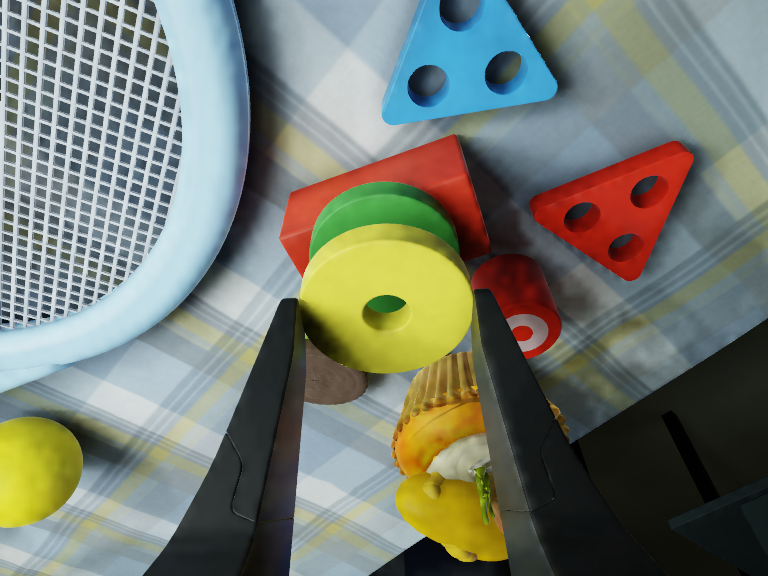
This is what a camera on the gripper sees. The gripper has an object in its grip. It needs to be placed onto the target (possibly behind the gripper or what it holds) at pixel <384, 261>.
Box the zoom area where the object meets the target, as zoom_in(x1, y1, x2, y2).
zoom_in(210, 70, 540, 400)
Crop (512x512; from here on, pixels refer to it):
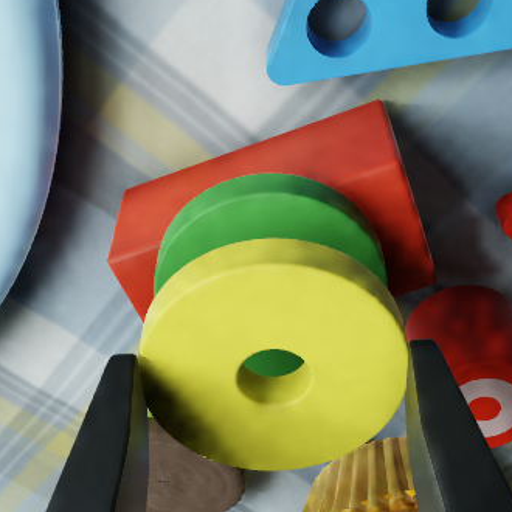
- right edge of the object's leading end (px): (404, 345)
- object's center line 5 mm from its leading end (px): (273, 367)
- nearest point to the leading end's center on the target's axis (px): (271, 362)
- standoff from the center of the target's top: 19 mm
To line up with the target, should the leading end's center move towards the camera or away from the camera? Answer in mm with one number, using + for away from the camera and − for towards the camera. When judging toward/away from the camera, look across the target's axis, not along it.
3
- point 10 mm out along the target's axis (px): (271, 329)
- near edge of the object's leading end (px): (271, 236)
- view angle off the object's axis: 39.2 degrees
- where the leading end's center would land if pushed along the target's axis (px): (271, 283)
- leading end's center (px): (273, 348)
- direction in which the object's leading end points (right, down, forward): [-0.01, -0.62, 0.78]
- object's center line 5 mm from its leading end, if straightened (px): (273, 367)
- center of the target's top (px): (270, 297)
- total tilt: 0.4 degrees
